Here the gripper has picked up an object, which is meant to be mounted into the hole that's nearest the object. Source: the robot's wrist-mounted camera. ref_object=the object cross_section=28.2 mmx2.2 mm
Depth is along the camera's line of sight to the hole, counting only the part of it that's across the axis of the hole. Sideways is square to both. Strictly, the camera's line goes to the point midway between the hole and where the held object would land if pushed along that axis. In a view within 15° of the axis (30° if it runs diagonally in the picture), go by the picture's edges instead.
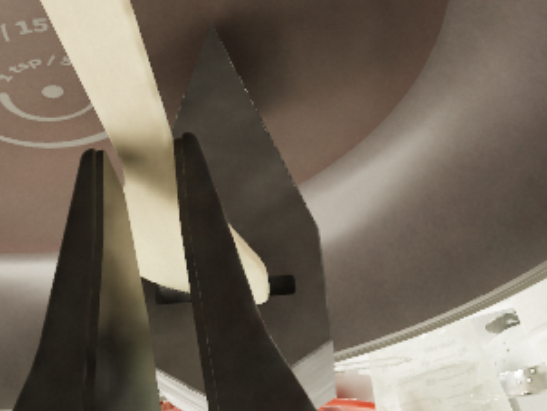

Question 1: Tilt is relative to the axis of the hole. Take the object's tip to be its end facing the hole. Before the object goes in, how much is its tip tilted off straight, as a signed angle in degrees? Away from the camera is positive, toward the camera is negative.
+2.4°

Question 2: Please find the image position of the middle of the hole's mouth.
(224, 289)

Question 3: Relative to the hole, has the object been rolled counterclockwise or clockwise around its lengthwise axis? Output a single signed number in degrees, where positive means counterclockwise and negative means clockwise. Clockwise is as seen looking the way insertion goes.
-17.4

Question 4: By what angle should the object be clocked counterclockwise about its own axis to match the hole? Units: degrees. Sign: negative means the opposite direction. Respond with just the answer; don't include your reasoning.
17.4

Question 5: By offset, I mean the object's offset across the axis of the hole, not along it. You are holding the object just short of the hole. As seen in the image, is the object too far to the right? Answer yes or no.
No

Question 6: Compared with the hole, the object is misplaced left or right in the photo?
Left

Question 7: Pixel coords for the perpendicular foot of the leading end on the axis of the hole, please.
(218, 275)

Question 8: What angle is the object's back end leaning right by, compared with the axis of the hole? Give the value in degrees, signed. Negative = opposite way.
1.2

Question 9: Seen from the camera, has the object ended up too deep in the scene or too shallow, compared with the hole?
Too shallow

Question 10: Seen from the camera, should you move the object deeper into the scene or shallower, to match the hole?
Deeper

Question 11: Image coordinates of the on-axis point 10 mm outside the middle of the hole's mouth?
(217, 273)

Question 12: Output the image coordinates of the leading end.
(203, 291)

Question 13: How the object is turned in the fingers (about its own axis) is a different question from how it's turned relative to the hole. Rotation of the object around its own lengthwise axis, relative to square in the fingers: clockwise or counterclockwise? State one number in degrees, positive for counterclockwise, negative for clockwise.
-21.8

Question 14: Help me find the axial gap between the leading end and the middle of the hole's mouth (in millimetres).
8.7

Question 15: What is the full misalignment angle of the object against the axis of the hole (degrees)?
2.6
